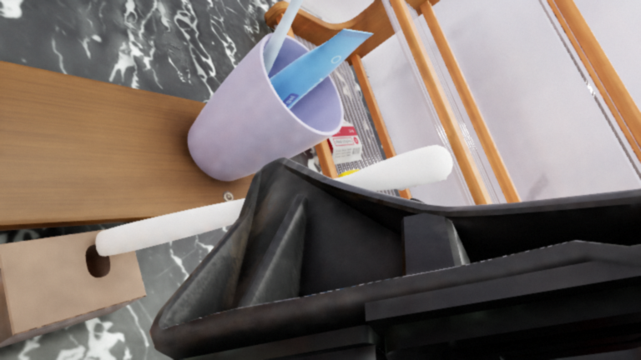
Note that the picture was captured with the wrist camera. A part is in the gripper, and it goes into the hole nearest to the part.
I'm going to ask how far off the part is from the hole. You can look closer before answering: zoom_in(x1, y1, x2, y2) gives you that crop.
zoom_in(40, 190, 150, 300)
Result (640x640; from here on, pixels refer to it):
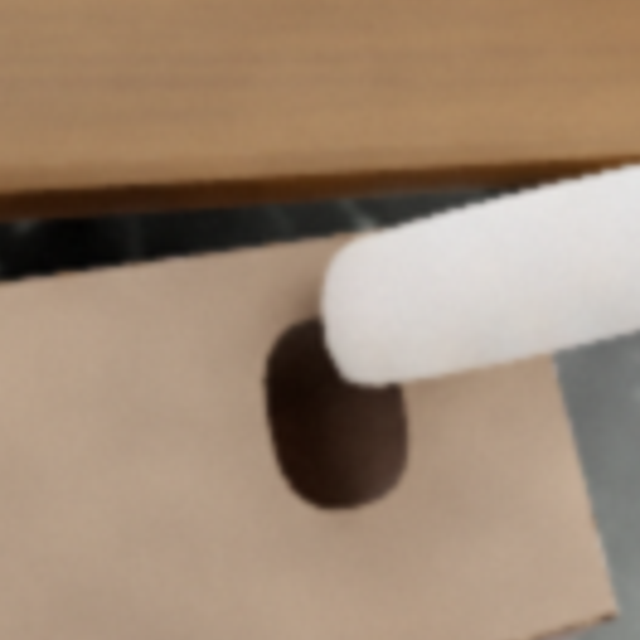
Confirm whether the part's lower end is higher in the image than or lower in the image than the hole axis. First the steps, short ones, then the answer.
Leading end at [337, 320], hole at [337, 411]
Gap along the axis ≈ 1.6 mm
Pushed straight in, it lands at [329, 325]
Its miss has a component of 80.0 px toward the top of the picture
Scale that way ≈ 10.85 px/mm
Offset = 80.0 / 10.85 = 7.4 mm
So: Higher
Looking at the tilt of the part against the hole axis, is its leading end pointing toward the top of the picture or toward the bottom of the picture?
Up
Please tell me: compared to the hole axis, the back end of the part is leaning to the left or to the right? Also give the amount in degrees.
14° right
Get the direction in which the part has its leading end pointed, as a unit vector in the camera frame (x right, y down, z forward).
[-0.87, 0.22, 0.45]
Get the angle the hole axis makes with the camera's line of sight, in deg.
25
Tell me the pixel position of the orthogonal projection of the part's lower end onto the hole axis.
[344, 406]
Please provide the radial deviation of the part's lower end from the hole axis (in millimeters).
8.0
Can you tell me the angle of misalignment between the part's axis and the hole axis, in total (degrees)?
14
